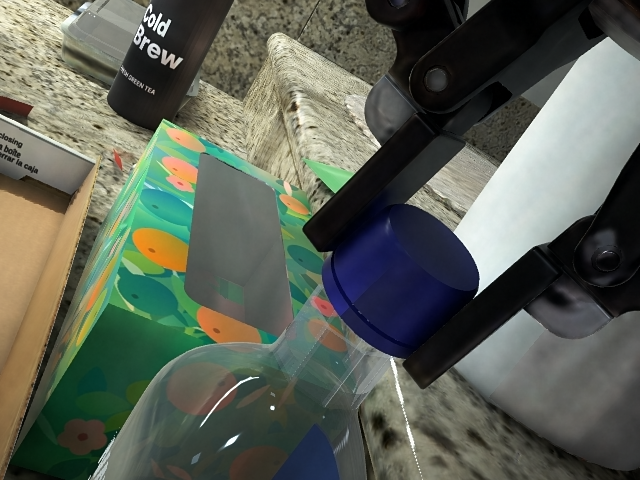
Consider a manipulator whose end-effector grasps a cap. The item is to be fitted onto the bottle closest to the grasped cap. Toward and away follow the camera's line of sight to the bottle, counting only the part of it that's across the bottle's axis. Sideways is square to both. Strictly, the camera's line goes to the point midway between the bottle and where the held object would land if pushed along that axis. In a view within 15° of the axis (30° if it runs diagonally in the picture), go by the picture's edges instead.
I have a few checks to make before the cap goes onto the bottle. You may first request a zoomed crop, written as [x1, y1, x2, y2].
[240, 220, 460, 440]
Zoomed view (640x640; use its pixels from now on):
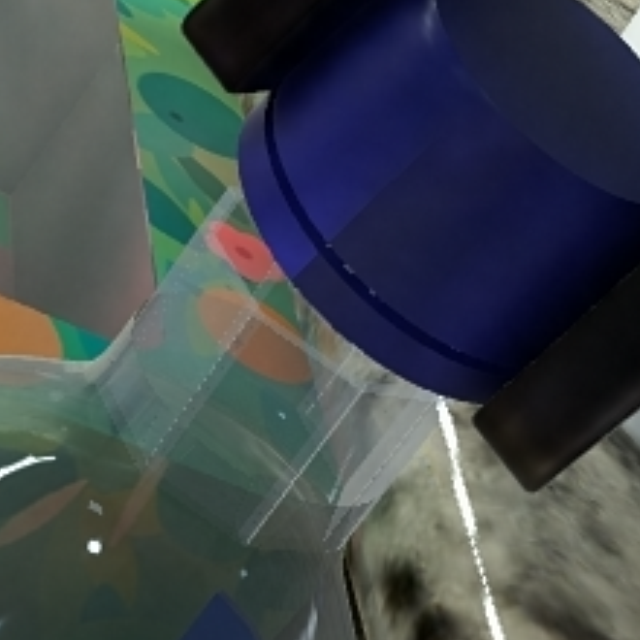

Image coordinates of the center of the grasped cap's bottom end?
(393, 246)

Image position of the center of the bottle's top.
(338, 291)

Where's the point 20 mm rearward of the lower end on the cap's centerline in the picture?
(553, 86)

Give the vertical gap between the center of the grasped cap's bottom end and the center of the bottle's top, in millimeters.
5.3 mm

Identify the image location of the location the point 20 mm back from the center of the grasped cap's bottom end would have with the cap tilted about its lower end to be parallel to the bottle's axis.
(535, 53)

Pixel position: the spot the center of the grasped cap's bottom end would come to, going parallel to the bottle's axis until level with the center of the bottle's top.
(357, 294)

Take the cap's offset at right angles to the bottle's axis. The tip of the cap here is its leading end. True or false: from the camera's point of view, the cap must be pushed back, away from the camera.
False

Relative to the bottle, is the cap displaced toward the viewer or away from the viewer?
Away from the viewer

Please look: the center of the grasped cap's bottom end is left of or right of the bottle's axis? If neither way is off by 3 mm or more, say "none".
none

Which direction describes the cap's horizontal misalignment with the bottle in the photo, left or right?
Right

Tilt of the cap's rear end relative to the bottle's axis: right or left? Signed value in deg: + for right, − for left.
7.3

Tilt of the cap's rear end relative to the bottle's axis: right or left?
Right

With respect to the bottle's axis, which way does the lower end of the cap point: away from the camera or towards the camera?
Away
